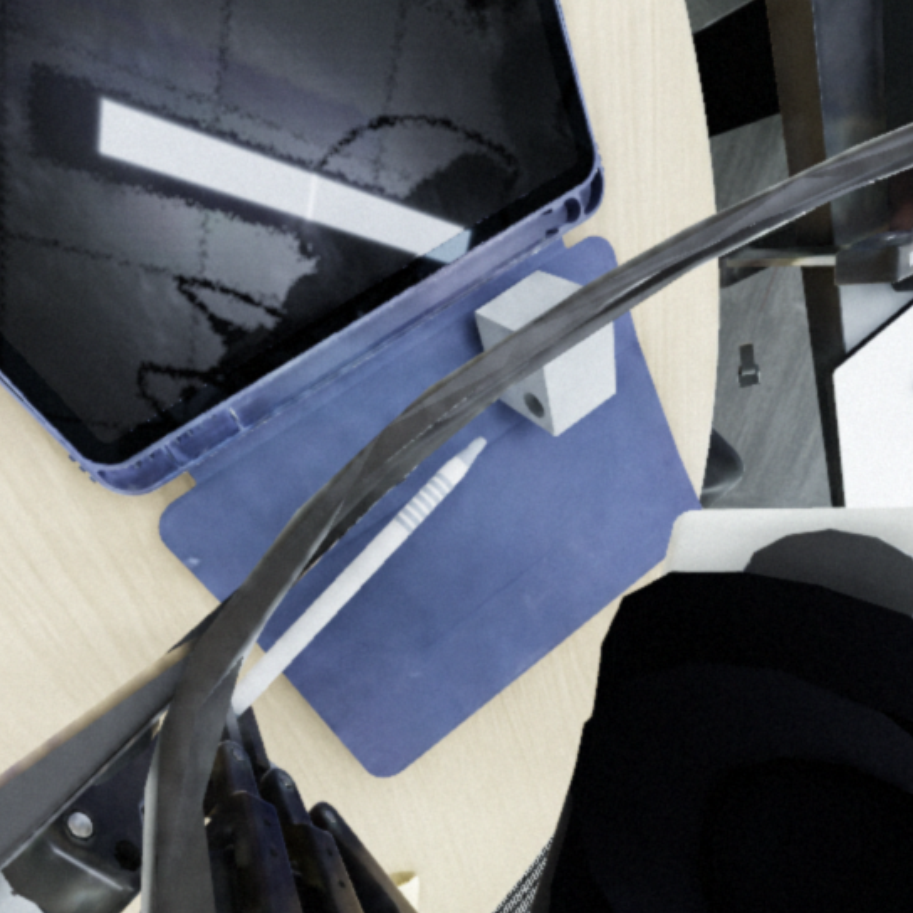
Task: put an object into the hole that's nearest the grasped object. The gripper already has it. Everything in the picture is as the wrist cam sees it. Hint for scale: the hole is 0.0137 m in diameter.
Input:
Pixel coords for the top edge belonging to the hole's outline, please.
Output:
(524, 392)

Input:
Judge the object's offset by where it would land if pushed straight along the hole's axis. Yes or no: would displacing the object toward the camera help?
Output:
No

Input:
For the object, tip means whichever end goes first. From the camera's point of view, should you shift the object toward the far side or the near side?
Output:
The far side

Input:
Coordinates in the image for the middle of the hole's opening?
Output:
(533, 405)

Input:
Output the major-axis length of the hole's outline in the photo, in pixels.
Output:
31

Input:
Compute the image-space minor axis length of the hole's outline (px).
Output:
13

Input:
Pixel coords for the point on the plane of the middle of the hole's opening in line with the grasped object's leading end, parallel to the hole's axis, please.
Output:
(537, 400)

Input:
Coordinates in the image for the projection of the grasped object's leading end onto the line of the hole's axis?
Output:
(481, 442)

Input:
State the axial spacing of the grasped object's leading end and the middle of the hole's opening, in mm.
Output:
29.3

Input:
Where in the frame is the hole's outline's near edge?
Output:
(539, 401)

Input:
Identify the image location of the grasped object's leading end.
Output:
(483, 438)

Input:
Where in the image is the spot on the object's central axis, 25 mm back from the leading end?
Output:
(444, 481)

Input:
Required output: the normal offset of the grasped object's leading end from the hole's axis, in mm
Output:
6.0
